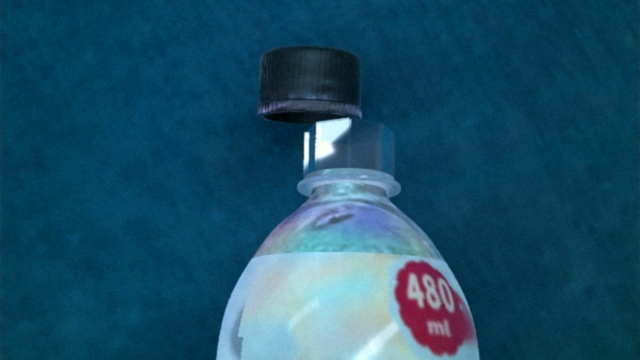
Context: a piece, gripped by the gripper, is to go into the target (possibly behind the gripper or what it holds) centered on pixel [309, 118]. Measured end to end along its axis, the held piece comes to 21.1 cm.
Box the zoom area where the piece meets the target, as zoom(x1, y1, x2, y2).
zoom(190, 10, 540, 360)
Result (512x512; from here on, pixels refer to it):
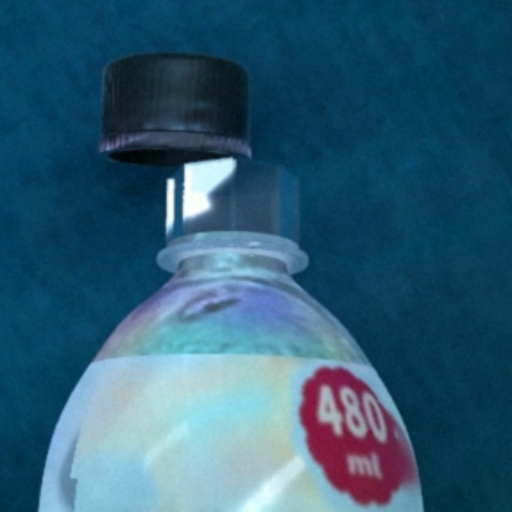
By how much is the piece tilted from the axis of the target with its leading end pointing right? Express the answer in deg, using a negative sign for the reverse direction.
-0.5
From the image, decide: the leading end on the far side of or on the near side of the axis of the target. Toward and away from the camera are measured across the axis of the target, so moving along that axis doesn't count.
near side
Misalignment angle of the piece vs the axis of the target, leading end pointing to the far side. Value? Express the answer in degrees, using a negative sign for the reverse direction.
12.1
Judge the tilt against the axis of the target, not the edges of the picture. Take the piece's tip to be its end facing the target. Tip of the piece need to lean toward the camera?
Yes
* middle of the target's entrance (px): [174, 158]
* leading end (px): [233, 179]
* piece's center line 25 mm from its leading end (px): [231, 304]
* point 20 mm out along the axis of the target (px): [171, 256]
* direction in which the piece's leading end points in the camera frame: [0.02, -0.97, 0.24]
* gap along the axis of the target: 5 mm
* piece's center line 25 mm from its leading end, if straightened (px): [229, 305]
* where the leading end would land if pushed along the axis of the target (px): [233, 156]
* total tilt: 12.1°
